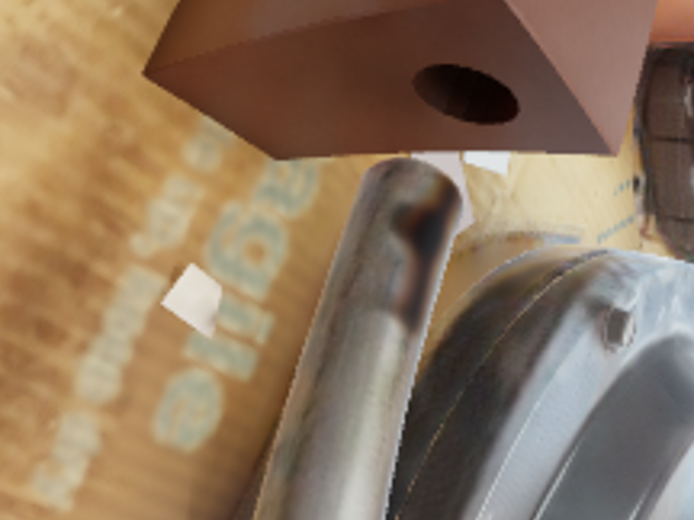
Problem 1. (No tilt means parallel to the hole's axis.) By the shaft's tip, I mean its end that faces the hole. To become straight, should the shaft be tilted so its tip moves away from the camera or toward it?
It should be tilted so its tip moves toward the camera.

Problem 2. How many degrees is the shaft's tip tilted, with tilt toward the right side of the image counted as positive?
-4°

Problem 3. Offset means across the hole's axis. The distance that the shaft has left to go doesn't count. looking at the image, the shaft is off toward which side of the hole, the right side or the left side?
the left side
